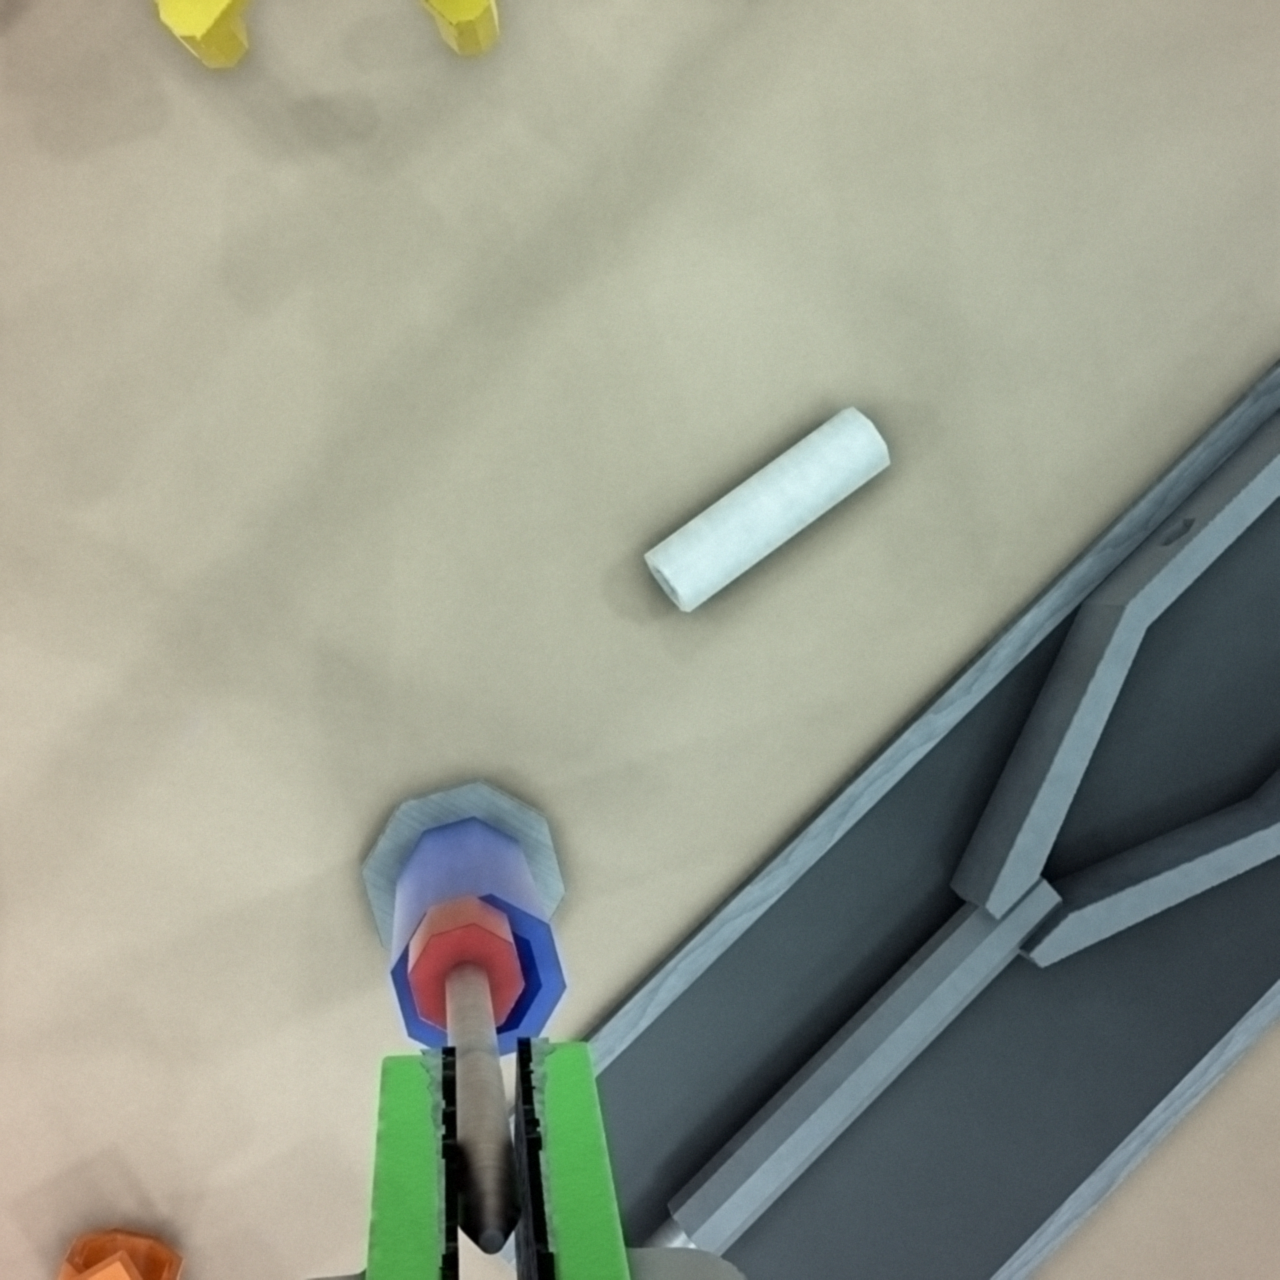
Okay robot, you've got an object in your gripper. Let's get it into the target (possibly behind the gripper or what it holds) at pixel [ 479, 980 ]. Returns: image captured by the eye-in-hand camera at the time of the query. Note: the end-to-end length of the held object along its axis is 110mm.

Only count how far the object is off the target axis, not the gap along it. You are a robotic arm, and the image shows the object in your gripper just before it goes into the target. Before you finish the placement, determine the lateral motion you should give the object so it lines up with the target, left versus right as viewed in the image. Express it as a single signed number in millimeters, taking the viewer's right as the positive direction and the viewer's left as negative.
+2 mm

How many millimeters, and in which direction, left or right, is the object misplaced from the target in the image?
2 mm, left

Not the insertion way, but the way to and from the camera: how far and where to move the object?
7 mm farther from the camera

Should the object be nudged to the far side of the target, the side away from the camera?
Yes

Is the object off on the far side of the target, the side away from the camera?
No
